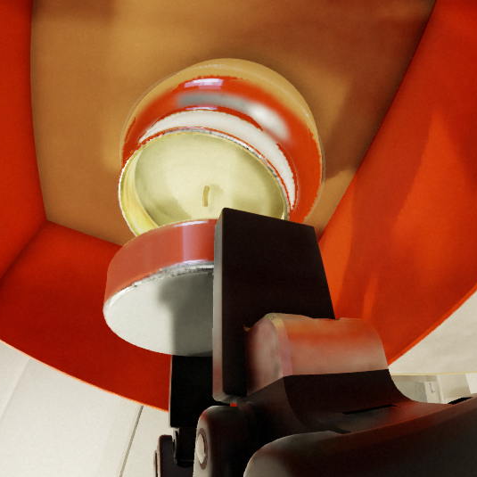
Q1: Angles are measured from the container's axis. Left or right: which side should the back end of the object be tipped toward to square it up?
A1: Left
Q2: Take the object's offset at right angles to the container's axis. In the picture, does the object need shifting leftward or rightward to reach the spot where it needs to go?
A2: It needs shifting leftward.
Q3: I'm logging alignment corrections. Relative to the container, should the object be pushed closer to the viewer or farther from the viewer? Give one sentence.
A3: It should be pushed closer to the viewer.
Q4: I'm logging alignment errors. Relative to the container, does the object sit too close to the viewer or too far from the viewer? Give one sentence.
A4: It sits too far from the viewer.
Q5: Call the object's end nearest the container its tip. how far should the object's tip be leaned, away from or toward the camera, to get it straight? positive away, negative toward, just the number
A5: +6°
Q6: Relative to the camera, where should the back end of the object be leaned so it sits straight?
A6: Toward the camera
